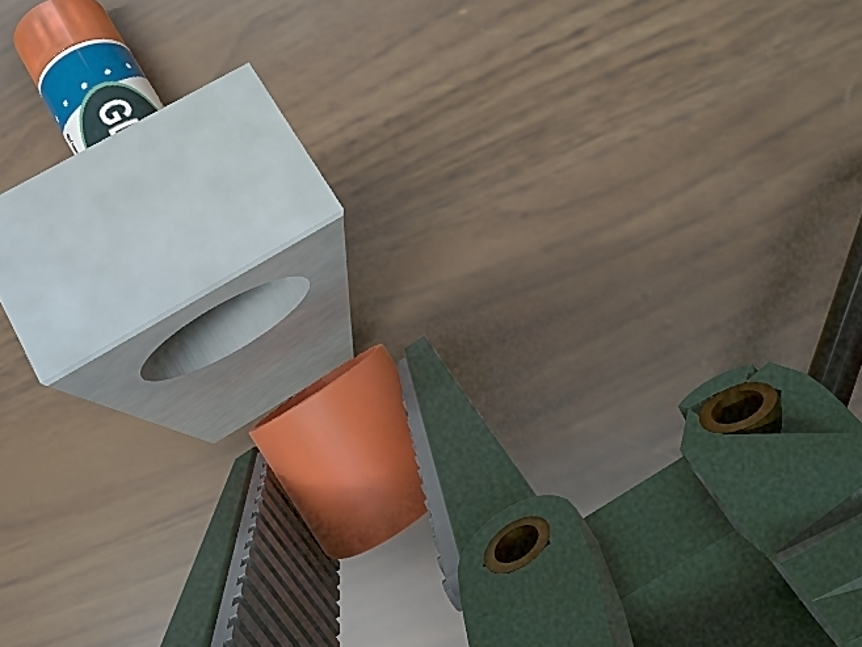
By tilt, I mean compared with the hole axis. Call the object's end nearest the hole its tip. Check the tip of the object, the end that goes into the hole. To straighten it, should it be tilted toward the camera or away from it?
Away from it
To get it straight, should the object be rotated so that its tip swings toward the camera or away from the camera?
Away from the camera
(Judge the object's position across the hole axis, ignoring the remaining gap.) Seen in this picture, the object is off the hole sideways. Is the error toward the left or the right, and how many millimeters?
Toward the right, 7.4 mm
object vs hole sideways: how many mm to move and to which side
7.4 mm, left
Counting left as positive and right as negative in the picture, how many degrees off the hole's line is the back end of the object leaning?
-2°
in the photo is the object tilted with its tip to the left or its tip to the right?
left
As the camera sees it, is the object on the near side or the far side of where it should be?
the far side
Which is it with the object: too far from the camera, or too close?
Too far from the camera, 21.1 mm.
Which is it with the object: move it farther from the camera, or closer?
Move it closer to the camera, 21.1 mm.
